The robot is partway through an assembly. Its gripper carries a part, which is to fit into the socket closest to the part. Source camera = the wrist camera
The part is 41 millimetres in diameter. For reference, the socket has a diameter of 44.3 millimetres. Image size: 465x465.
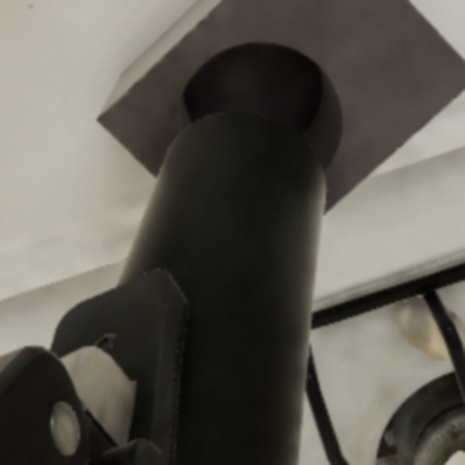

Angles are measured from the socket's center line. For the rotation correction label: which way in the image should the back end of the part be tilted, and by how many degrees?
Right, 12°
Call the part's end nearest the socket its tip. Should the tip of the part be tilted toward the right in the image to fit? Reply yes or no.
no
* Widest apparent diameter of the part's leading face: 165 px
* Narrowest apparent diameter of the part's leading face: 133 px
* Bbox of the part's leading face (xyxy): [163, 111, 325, 247]
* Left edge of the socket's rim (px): (177, 135)
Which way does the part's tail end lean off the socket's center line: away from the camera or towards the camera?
Away
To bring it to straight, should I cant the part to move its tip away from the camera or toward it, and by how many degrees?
Tip away from the camera, 13°
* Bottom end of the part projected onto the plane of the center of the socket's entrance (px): (241, 161)
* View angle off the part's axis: 37°
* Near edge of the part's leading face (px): (228, 110)
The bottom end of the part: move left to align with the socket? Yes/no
No
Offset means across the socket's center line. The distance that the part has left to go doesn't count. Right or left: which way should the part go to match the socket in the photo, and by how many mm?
Right, 6 mm
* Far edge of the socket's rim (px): (270, 201)
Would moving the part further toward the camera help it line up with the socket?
Yes
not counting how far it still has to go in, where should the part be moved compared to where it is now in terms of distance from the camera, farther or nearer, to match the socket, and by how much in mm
nearer, 10 mm
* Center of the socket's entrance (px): (259, 123)
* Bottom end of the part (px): (243, 181)
